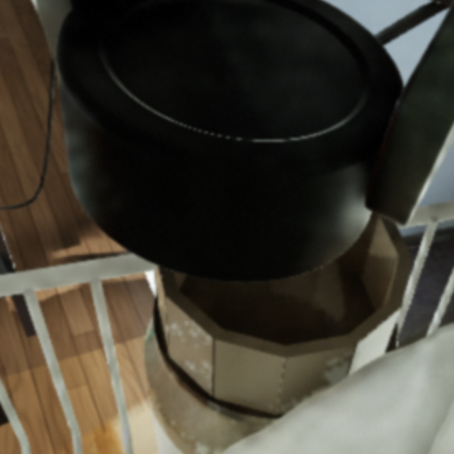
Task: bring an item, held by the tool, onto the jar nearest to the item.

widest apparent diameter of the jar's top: 258 px
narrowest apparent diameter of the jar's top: 191 px
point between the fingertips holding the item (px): (211, 101)
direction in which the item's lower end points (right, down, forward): [-0.19, 0.58, 0.79]
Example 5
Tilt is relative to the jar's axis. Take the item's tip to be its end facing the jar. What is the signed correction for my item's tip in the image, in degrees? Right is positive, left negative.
5°
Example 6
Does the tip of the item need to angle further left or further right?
Further right
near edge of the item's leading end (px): (214, 283)
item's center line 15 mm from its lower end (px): (238, 81)
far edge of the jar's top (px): (287, 161)
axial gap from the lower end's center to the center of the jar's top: 6.7 mm
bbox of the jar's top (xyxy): [152, 161, 410, 356]
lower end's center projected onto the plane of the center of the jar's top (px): (225, 204)
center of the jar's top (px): (285, 249)
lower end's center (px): (226, 171)
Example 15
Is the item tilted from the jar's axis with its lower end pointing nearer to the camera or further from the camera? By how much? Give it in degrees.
nearer, 2 deg
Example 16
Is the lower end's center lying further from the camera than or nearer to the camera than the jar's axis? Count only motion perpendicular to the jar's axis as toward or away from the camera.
further
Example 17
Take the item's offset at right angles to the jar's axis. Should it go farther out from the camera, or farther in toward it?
Farther in toward the camera, 8.5 mm.
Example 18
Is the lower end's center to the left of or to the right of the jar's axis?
left
